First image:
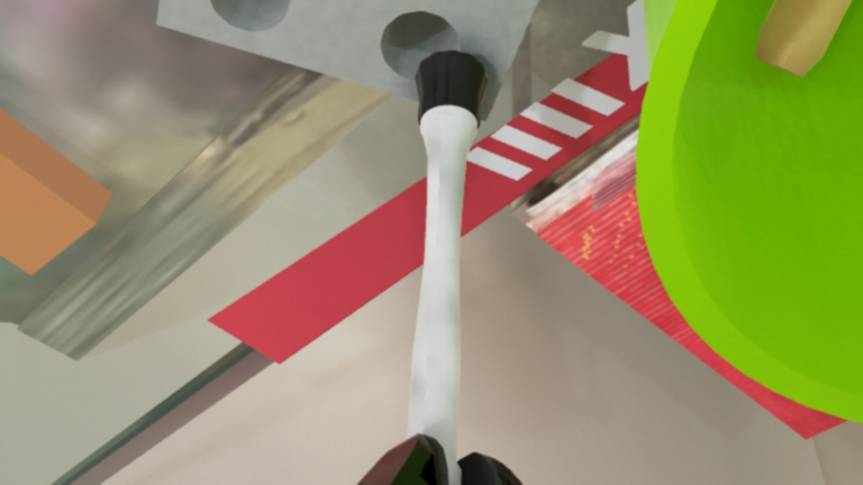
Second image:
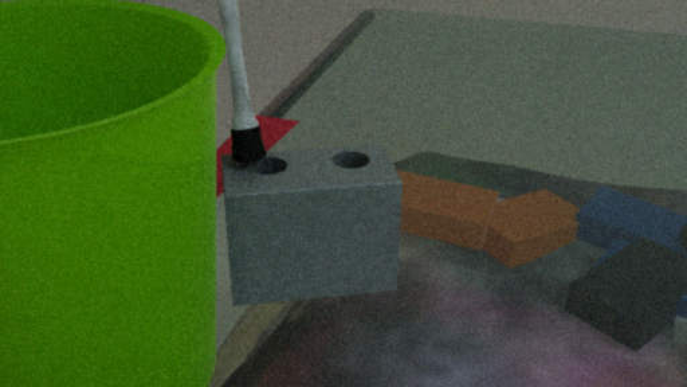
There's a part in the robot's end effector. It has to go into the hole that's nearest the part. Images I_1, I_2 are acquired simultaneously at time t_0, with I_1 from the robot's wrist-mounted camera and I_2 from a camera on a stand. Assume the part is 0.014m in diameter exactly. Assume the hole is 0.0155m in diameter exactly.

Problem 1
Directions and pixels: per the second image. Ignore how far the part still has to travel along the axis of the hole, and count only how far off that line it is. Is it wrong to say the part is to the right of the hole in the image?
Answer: Yes

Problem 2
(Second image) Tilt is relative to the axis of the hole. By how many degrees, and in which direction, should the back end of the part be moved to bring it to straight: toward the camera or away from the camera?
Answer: 13.0°, toward the camera

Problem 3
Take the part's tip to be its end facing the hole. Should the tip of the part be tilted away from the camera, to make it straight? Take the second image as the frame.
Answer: Yes

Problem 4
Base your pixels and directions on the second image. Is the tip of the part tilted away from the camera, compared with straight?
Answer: No

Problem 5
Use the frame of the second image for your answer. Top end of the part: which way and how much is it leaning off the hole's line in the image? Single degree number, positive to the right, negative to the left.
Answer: -5.0°

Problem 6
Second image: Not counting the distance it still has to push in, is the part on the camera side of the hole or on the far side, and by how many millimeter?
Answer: On the far side, 1.5 mm.

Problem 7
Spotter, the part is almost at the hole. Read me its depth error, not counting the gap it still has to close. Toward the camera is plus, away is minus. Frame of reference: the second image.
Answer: -1.5 mm
